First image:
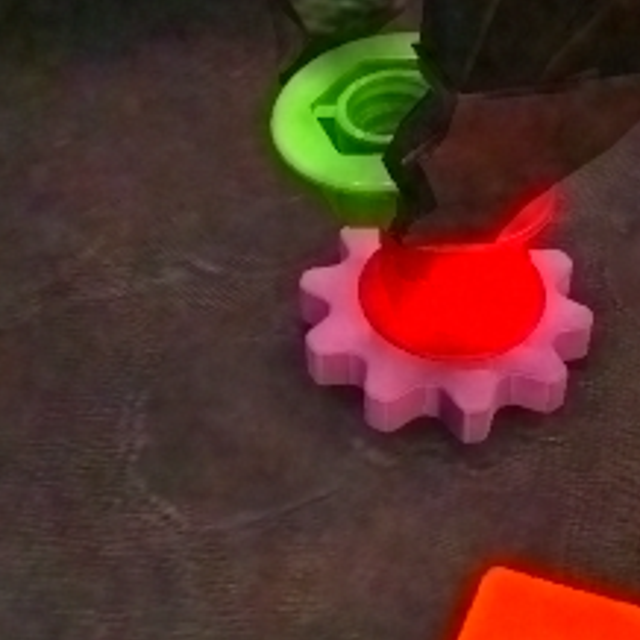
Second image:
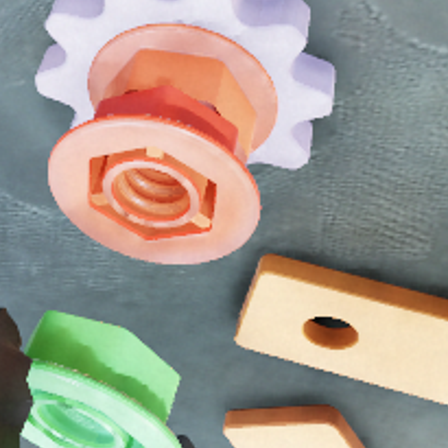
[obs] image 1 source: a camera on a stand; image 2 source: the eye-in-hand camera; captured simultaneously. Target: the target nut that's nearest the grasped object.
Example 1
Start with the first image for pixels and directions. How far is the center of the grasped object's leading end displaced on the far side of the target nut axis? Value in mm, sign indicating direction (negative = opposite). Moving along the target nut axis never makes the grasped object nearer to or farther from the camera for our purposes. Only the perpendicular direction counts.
-20

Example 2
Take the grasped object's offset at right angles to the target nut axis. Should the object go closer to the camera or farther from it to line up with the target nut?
Farther

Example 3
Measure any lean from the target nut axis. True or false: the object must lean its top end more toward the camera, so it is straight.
False

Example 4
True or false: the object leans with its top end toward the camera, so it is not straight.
True

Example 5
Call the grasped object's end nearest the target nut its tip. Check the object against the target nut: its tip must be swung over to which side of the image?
Left

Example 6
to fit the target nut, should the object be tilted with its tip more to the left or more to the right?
left

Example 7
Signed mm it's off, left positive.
9 mm

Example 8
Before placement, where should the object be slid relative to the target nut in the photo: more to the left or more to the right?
It should be slid more to the right.
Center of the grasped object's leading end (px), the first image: [401, 170]
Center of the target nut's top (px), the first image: [458, 179]
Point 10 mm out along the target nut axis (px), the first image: [461, 131]
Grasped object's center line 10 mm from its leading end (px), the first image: [393, 117]
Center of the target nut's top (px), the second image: [149, 198]
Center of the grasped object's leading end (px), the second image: [102, 356]
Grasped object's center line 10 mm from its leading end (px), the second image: [81, 412]
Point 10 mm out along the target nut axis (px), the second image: [136, 247]
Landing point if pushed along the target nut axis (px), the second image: [125, 273]
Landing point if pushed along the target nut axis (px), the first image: [399, 255]

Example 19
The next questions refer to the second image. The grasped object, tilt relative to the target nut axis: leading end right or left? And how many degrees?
Right, 6°

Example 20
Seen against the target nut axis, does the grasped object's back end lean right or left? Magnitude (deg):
Left, 6°
